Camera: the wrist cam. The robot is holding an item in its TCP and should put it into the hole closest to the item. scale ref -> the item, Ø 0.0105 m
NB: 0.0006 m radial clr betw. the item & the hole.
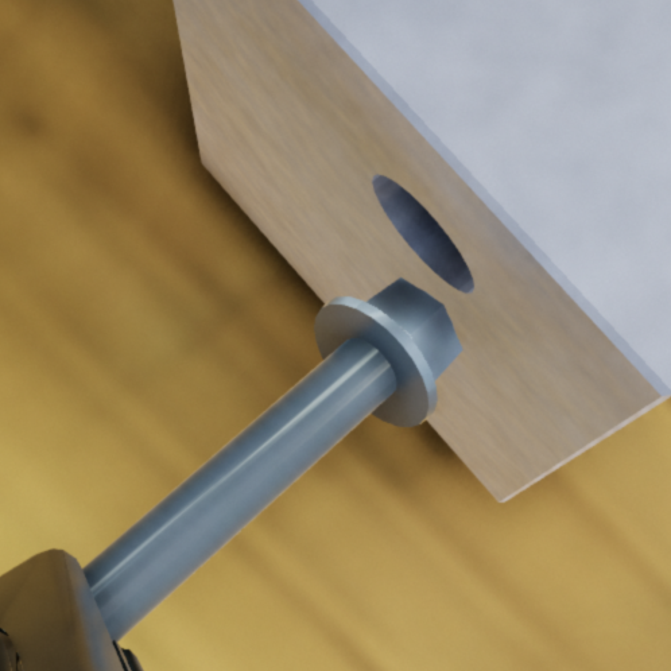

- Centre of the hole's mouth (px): (422, 234)
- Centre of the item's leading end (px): (425, 317)
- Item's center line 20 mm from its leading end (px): (227, 492)
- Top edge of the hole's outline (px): (373, 176)
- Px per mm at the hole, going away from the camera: 3.1
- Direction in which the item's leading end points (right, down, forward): [0.69, -0.55, 0.47]
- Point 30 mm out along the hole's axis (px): (120, 486)
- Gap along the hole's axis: 5.9 mm
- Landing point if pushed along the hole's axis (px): (487, 265)

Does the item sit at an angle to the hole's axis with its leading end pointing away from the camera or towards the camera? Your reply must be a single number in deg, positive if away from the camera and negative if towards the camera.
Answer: 20

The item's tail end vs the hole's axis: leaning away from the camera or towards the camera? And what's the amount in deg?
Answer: 20° towards

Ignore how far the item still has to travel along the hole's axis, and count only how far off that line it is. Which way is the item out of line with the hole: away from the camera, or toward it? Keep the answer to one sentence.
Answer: It is out of line toward the camera.

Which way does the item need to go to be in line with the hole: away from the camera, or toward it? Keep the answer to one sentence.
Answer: It needs to go away from the camera.
